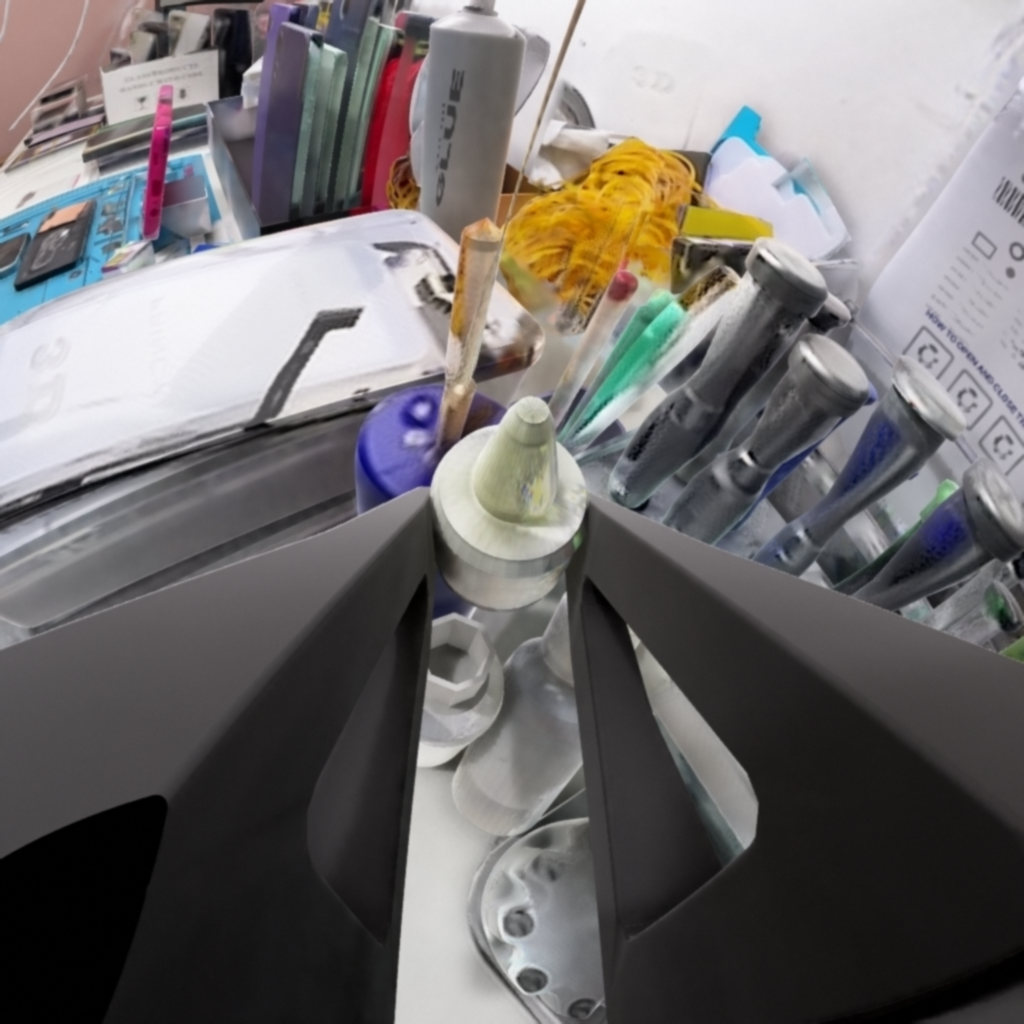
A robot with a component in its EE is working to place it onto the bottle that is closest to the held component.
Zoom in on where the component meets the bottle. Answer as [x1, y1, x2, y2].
[280, 210, 800, 730]
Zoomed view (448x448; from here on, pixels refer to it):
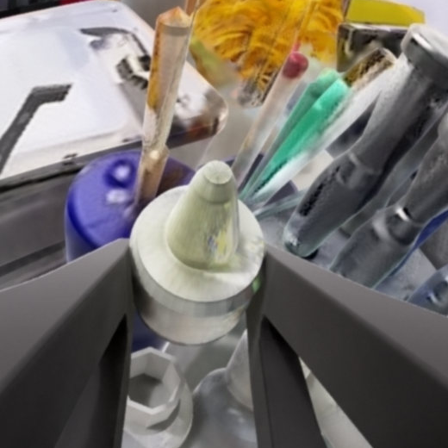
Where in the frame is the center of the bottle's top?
(150, 380)
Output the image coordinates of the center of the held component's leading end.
(188, 291)
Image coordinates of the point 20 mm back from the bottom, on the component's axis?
(197, 243)
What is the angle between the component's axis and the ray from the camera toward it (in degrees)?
23
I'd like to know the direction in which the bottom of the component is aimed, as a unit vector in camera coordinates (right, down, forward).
[-0.09, 0.44, 0.89]
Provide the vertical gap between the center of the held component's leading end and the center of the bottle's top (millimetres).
33.1
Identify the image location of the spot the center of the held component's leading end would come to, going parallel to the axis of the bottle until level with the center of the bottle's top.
(164, 351)
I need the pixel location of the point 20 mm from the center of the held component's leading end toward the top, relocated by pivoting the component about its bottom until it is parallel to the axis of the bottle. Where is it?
(212, 233)
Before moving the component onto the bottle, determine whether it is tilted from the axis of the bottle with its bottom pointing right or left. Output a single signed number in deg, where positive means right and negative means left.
4
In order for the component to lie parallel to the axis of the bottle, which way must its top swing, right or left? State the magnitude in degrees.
4° right
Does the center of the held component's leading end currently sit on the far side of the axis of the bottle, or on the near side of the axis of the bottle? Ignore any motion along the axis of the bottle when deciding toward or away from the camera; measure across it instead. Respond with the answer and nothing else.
Far side
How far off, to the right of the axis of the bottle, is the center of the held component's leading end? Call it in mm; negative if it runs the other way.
0.4
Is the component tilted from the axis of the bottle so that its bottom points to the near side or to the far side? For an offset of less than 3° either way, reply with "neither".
Far side
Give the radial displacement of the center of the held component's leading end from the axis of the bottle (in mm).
8.9
